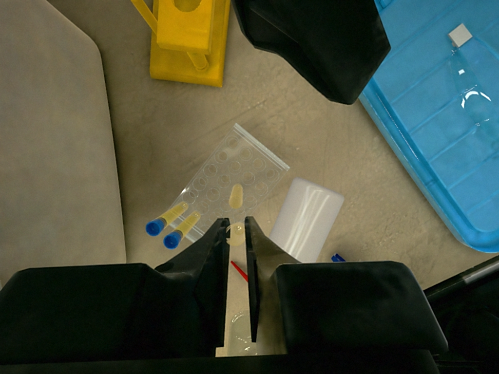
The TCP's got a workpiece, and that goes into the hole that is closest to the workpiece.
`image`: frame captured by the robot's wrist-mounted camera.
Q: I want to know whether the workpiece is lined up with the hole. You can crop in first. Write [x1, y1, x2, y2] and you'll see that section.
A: [190, 170, 290, 270]
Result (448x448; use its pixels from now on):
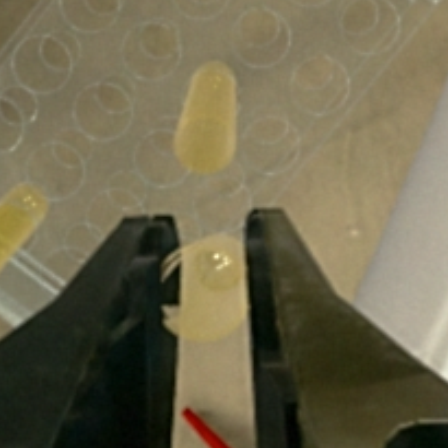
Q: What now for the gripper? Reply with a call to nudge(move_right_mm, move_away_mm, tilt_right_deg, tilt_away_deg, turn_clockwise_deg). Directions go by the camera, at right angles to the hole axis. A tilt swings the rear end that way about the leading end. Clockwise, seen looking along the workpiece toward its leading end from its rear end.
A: nudge(-0.4, 2.5, 2, 16, 0)
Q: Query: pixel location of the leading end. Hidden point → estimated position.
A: (220, 263)
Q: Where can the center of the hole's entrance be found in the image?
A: (222, 204)
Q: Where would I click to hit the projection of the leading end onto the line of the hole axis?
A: (217, 275)
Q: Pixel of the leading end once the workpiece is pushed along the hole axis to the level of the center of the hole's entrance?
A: (224, 195)
